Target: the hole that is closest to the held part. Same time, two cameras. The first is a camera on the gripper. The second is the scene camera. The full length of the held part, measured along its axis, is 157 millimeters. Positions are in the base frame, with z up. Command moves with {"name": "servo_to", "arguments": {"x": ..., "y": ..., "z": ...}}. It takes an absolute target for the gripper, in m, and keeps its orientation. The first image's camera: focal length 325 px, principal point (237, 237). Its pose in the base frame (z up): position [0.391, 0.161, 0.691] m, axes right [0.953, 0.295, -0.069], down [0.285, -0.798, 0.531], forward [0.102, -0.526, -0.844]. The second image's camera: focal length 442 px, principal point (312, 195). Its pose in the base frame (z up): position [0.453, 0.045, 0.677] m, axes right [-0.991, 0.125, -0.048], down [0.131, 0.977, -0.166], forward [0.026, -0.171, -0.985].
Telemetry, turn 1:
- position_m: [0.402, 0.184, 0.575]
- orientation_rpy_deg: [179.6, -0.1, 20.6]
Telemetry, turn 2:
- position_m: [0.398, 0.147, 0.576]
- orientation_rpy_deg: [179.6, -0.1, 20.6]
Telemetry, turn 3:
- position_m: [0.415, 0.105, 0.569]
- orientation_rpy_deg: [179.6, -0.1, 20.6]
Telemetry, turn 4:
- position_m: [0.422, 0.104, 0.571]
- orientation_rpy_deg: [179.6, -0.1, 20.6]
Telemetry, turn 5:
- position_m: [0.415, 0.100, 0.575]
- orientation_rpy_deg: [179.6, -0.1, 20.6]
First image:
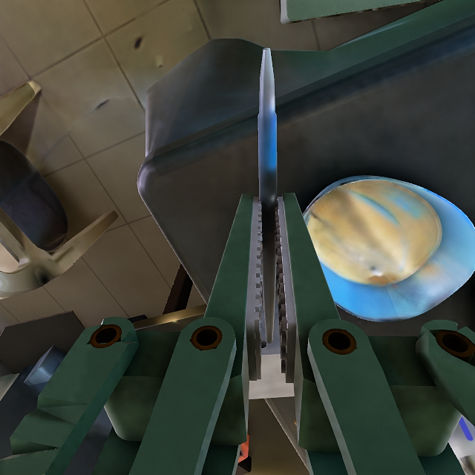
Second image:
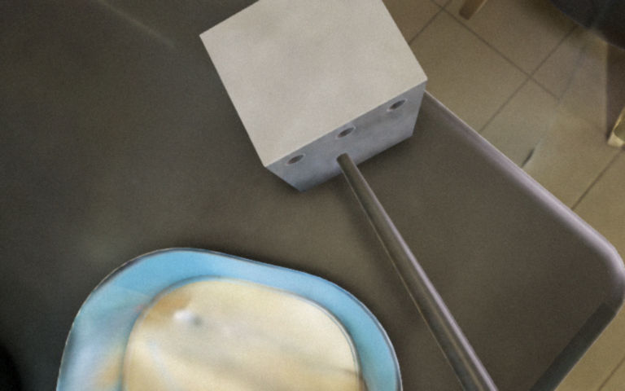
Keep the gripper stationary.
{"name": "servo_to", "arguments": {"x": 0.415, "y": 0.100, "z": 0.575}}
